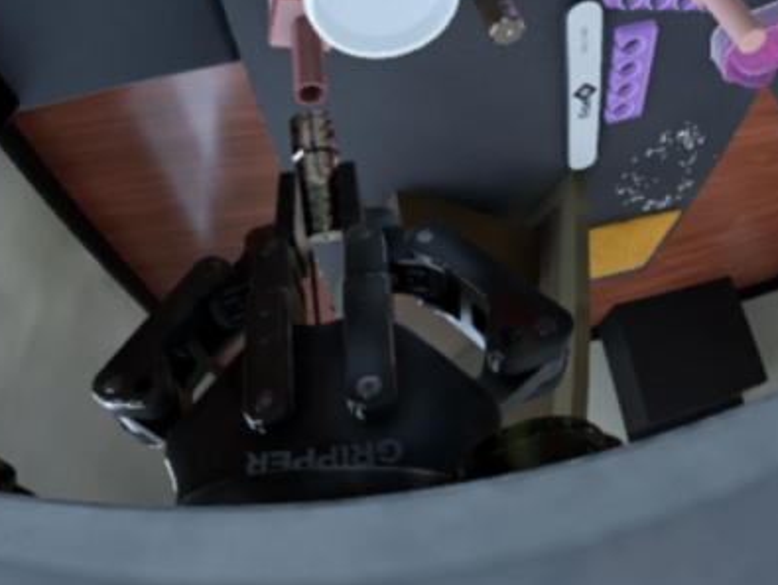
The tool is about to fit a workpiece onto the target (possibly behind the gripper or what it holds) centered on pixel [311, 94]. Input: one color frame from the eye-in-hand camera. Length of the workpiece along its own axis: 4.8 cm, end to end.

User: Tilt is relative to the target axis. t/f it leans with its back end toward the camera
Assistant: false
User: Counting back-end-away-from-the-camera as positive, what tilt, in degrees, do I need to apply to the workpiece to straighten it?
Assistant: -16 degrees
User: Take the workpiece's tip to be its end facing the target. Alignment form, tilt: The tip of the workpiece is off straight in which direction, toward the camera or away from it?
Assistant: The tip is off straight by 16° toward the camera.
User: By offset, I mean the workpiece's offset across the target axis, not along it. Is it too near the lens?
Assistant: No
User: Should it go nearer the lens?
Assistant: Yes
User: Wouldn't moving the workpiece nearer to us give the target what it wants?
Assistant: Yes
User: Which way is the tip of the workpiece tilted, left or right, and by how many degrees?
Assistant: Left, 3 degrees
